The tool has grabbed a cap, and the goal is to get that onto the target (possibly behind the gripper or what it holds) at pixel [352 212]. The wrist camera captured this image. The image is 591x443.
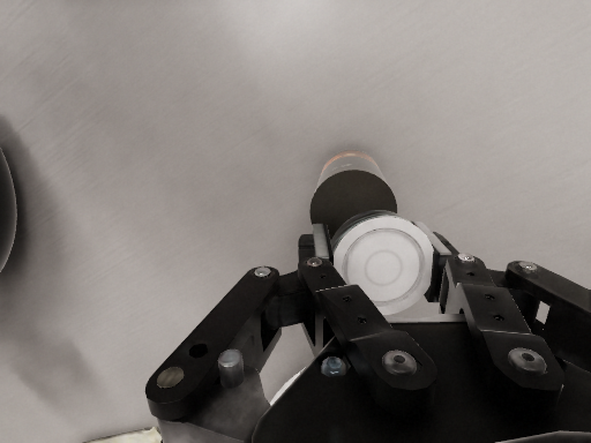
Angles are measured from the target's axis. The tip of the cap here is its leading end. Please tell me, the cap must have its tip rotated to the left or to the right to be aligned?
To the right.

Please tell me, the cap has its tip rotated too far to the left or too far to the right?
Too far to the left.

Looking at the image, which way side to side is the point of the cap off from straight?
Left

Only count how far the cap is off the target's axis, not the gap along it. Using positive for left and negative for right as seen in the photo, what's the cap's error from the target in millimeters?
-7.0 mm

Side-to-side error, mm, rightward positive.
7.0 mm

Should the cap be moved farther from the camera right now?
No

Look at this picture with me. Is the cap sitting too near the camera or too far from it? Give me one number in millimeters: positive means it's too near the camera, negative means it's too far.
-14.6 mm
